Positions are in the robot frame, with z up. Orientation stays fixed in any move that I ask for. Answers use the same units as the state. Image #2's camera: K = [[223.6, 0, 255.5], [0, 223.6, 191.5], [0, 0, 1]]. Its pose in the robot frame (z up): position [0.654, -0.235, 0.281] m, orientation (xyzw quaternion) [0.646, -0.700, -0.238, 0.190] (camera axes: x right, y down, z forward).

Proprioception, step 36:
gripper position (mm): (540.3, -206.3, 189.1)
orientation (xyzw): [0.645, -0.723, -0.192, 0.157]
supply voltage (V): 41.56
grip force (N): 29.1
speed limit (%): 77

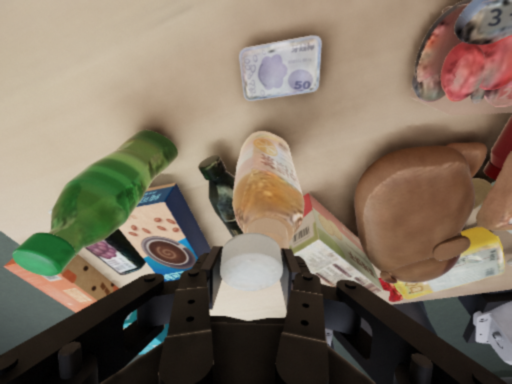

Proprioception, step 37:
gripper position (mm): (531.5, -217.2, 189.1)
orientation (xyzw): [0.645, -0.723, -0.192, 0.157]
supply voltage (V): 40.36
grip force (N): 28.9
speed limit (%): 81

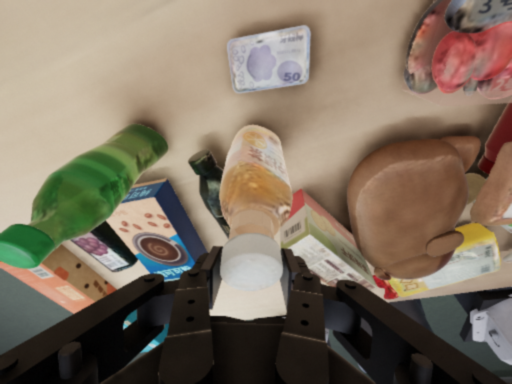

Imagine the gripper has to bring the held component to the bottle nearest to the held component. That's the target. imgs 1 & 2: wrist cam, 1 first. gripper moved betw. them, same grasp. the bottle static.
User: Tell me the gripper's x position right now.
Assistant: 531.5
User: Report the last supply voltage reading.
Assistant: 40.36 V
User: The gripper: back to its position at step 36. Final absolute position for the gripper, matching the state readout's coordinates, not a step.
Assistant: (540.3, -206.3, 189.1)
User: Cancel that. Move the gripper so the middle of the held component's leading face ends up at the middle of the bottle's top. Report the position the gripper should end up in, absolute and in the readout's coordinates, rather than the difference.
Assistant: (528.0, -216.1, 173.8)
